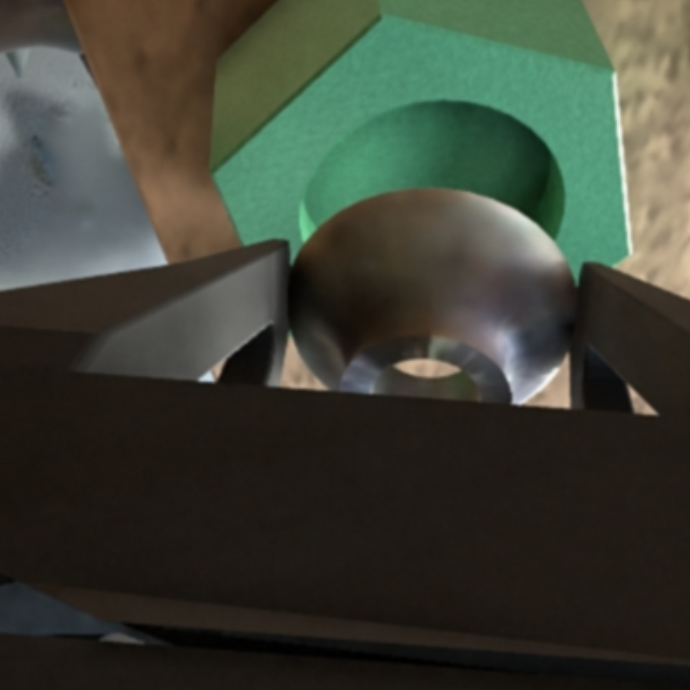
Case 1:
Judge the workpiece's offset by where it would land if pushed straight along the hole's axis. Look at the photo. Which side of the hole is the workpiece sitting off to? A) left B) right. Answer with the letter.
A

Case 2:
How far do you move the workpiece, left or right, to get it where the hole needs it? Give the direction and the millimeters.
2.5 mm right

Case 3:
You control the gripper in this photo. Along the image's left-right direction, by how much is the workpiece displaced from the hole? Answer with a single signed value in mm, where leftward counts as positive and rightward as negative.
+2.5 mm

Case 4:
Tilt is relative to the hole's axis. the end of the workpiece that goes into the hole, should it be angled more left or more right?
left

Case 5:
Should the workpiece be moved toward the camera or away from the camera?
away from the camera

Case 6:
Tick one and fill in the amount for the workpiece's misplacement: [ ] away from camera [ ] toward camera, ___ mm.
Toward camera, 3.6 mm
